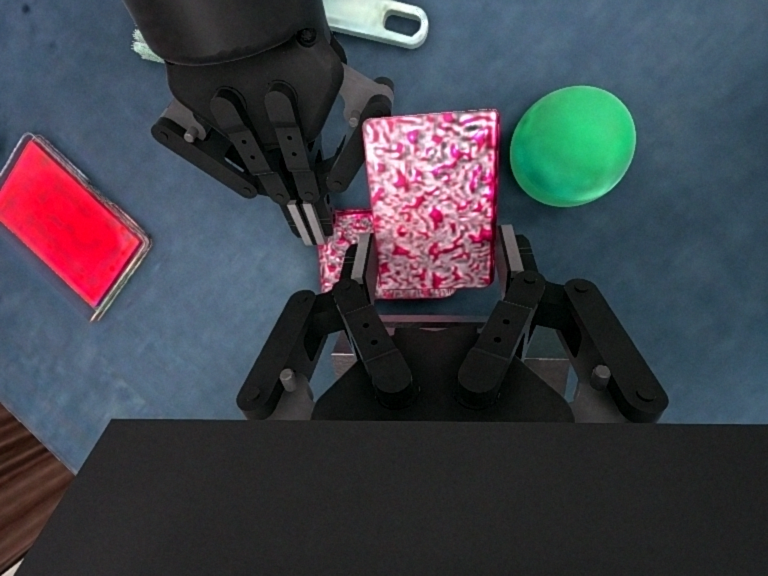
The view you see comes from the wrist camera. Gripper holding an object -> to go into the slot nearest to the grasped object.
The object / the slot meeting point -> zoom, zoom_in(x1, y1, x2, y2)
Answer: zoom_in(200, 0, 580, 380)
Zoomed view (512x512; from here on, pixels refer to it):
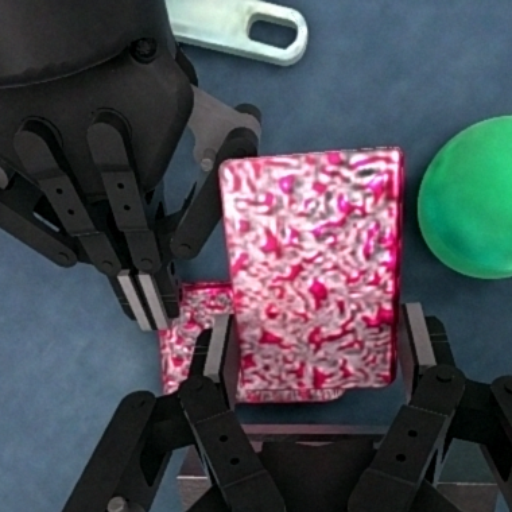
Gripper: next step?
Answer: Turn the object 2 deg clockwise, as seen from its rear end. Move the object 4 mm left and 2 mm away from the camera. Then slide it straight in.
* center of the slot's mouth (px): (310, 437)
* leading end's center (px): (319, 388)
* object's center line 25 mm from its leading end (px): (317, 332)
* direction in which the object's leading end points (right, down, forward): [0.10, 0.86, 0.50]
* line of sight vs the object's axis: 60 deg
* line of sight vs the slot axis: 55 deg
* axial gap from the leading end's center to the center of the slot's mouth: 25 mm
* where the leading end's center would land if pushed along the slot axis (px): (320, 439)
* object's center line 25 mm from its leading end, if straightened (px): (317, 332)
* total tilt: 1 deg
